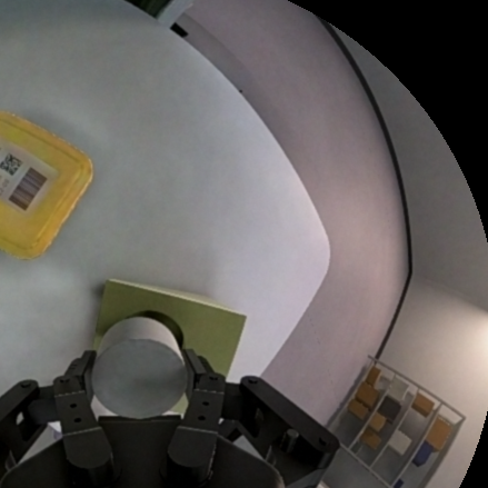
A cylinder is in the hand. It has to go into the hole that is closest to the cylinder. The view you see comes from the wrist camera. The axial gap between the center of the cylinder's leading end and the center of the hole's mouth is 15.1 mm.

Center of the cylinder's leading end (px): (138, 354)
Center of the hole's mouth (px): (148, 347)
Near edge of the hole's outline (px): (158, 311)
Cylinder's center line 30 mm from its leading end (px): (139, 376)
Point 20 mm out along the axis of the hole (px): (146, 355)
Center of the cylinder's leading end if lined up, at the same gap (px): (147, 353)
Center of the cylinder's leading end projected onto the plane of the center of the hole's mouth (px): (140, 348)
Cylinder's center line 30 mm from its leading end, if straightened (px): (133, 370)
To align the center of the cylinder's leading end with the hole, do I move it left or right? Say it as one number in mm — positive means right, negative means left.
+6
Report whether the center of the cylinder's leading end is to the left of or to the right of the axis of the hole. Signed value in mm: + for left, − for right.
+6
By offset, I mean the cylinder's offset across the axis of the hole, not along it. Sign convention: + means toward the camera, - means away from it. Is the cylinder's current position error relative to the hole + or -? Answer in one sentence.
The error is -.
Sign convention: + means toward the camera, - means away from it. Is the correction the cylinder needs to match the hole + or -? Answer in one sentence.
The correction is +.
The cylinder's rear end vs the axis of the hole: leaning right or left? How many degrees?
Right, 8.4 degrees
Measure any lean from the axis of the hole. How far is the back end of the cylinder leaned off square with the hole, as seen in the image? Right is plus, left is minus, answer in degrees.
8.4°
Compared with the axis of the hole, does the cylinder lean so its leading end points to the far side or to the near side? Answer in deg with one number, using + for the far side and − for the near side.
-6.4
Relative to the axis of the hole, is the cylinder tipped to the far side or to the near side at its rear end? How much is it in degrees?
Far side, 6.4 degrees
